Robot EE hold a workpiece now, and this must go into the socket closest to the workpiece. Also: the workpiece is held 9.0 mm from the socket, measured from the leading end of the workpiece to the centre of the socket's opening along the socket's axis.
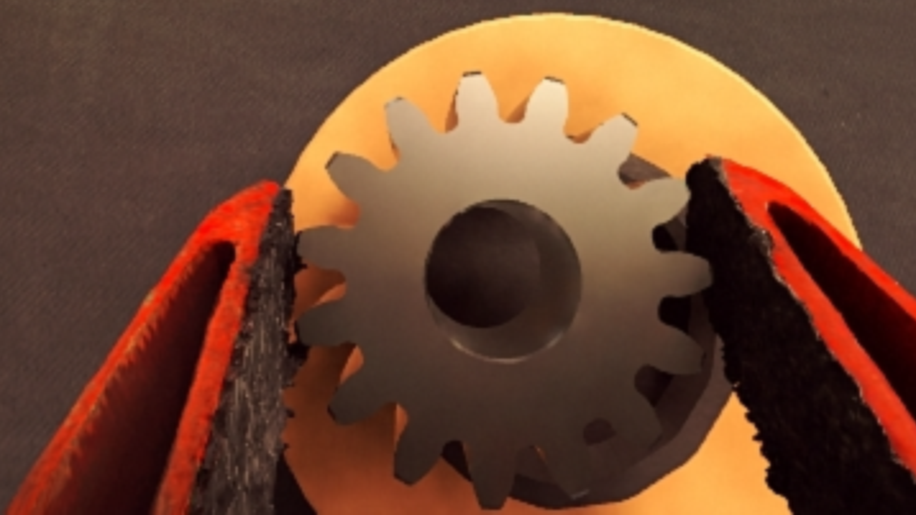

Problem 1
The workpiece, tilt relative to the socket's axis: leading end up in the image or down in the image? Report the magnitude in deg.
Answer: down, 1.2°
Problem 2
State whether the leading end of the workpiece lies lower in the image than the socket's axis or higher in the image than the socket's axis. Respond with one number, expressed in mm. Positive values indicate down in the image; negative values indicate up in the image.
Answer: -6.9
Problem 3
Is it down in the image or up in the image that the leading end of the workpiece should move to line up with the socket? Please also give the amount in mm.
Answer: down, 6.9 mm
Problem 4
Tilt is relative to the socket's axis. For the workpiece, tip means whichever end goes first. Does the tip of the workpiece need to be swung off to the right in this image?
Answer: Yes.
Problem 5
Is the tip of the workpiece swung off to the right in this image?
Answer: No.
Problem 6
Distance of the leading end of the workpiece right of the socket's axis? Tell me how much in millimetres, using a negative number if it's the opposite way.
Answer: -10.2
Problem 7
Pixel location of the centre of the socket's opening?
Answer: [556, 313]
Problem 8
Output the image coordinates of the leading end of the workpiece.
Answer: [480, 266]
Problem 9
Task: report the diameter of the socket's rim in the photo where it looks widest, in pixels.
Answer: 329 px
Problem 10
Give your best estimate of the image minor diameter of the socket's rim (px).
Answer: 312 px
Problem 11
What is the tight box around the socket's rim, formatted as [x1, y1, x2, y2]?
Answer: [402, 155, 716, 480]
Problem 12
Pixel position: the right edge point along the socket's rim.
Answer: [718, 315]
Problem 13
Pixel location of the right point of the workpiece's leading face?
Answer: [645, 266]
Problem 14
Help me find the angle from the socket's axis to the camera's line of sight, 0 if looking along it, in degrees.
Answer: 8.6°
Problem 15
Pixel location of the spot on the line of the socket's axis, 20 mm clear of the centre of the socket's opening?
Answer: [572, 337]
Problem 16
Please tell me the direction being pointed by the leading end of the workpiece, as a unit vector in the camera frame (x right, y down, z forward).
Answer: [-0.01, 0.20, 0.98]
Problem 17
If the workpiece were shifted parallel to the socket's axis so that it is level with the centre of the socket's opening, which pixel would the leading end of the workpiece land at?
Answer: [481, 261]
